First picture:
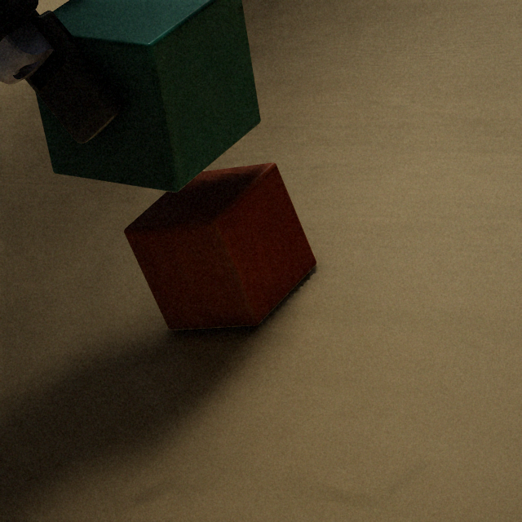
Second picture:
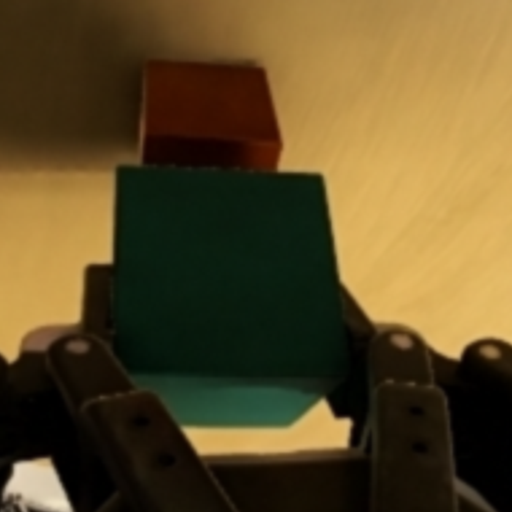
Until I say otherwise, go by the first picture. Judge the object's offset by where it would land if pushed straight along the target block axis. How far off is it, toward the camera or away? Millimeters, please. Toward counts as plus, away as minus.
-4.1 mm
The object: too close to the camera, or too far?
Too far
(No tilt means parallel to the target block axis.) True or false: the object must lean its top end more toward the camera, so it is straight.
False
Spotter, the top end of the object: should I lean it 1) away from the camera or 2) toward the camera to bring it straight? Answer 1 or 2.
1
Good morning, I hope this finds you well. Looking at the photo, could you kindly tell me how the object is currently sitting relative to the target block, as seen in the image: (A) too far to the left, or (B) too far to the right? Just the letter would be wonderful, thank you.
A
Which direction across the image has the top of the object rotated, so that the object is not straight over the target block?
Right
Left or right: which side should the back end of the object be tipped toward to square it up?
Left
